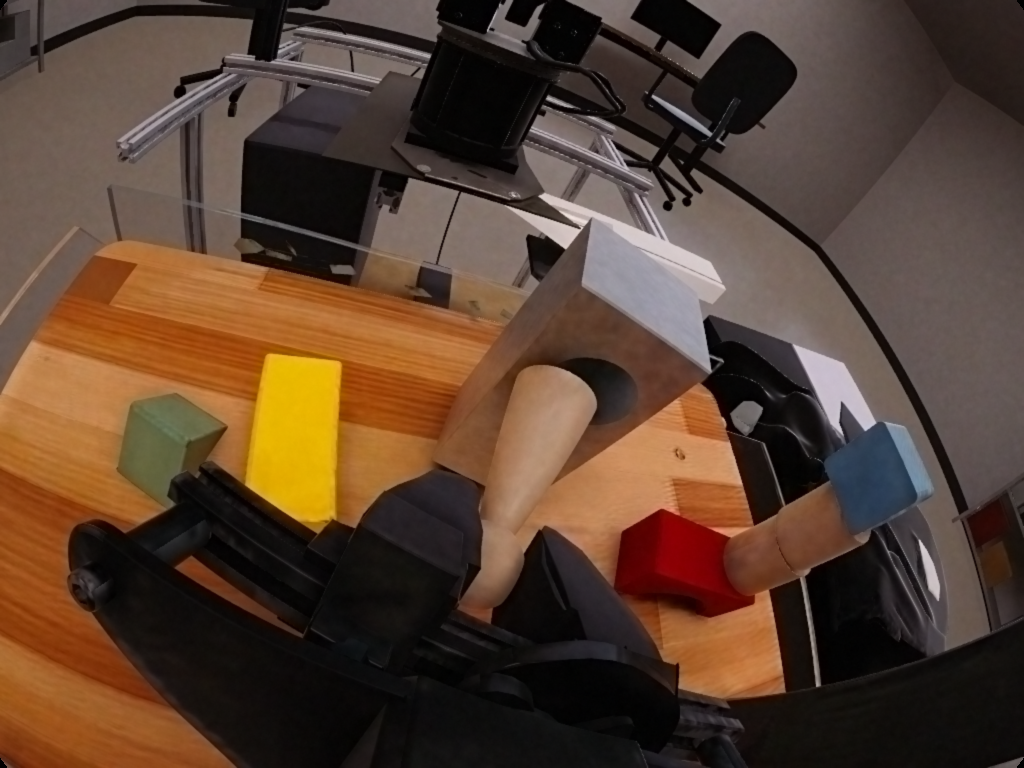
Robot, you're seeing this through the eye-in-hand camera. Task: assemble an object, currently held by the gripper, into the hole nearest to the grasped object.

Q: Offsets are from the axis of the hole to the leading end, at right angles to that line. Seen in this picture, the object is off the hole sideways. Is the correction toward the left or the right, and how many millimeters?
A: Toward the right, 9.3 mm
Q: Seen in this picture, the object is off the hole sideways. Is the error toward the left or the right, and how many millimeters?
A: Toward the left, 9.3 mm
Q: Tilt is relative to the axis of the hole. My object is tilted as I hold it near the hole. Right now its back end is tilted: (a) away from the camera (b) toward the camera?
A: a
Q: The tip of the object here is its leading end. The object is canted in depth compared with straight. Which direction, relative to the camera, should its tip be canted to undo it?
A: Away from the camera
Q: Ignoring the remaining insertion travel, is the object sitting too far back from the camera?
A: No.
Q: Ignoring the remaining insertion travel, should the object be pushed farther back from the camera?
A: Yes.
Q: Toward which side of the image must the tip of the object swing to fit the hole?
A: Left
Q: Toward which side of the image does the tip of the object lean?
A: Right
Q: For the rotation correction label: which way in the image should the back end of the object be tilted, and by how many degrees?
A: Right, 10°
